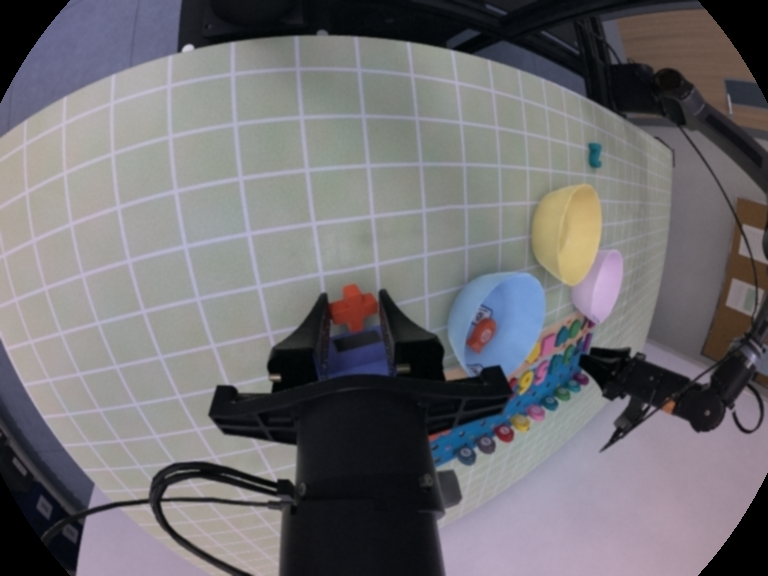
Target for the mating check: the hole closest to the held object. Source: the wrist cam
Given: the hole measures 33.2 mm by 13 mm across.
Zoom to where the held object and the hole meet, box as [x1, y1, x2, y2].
[310, 250, 430, 370]
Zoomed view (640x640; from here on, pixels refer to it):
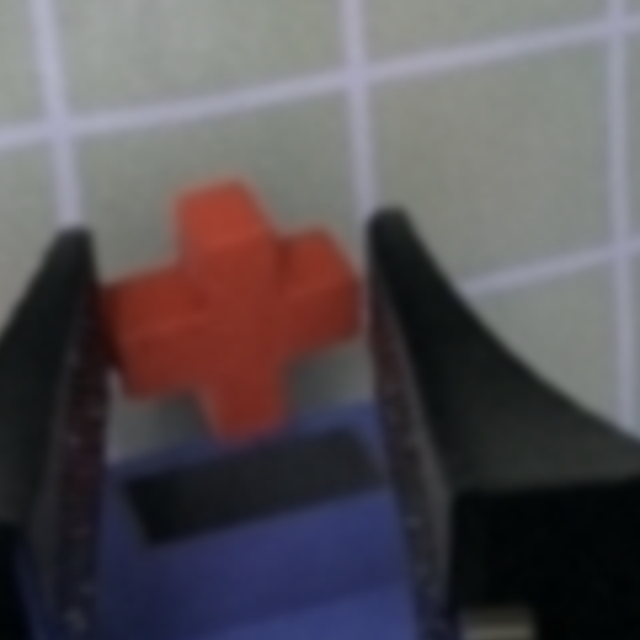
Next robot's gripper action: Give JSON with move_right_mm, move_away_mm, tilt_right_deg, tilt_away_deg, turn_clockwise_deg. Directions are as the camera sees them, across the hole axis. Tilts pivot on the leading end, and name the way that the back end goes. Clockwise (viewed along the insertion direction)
{"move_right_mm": 2.0, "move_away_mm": -6.7, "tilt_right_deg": 4, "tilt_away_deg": 1, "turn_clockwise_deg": -1}
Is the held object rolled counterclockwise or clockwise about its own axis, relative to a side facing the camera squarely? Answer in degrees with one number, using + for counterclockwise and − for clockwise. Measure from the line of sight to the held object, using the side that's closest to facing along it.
+16
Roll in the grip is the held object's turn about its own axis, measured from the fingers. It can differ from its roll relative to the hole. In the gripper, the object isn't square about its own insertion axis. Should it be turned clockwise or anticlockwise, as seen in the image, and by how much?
clockwise, 17°
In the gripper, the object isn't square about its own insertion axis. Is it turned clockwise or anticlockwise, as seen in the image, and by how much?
anticlockwise, 17°
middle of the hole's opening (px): [253, 484]
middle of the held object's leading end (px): [239, 410]
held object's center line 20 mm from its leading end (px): [230, 294]
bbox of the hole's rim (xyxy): [121, 425, 386, 547]
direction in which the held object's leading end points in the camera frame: [0.00, 0.82, 0.58]
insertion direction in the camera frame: [-0.07, 0.83, 0.56]
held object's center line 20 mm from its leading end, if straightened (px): [240, 292]
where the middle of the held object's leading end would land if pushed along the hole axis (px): [239, 449]
